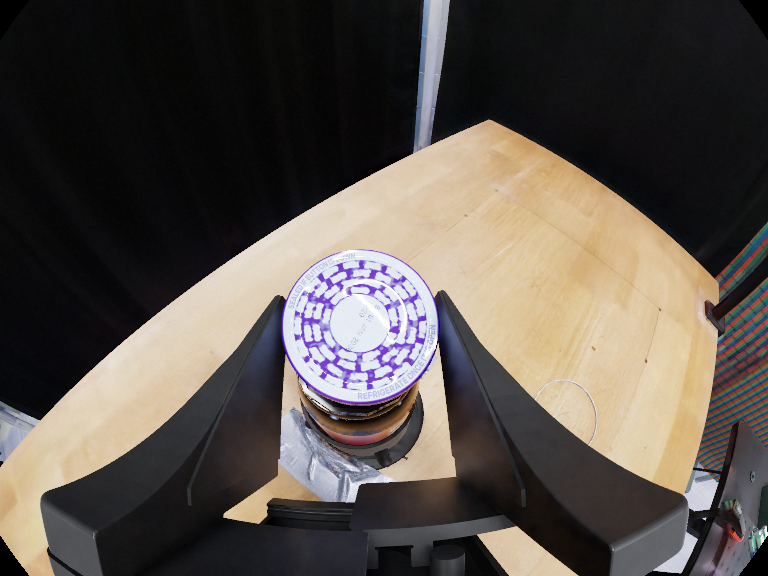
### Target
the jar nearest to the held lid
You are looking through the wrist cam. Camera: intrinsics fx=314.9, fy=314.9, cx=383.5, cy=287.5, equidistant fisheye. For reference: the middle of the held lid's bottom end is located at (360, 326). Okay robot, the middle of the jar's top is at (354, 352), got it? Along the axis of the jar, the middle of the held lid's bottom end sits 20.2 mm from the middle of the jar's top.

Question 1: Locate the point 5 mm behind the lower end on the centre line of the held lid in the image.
(359, 323)
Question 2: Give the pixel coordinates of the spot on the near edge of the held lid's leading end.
(369, 405)
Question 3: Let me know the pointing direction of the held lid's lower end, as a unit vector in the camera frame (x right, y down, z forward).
[-0.04, 0.32, 0.95]
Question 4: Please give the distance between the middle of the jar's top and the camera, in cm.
15.0 cm
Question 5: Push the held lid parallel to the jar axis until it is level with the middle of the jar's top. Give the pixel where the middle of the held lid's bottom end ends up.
(361, 345)
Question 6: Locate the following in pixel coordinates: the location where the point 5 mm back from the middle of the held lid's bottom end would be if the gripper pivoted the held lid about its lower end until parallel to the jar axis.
(359, 320)
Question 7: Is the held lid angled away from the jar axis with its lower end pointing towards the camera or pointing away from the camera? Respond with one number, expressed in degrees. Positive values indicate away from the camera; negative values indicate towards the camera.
15.4
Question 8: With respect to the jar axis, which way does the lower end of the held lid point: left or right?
right
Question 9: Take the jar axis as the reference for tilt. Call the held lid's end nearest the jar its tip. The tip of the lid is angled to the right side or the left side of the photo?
It is angled to the right side.
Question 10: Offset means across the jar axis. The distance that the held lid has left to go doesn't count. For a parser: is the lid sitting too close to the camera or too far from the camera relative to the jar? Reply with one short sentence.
It is too far from the camera.
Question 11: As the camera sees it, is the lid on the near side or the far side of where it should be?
the far side
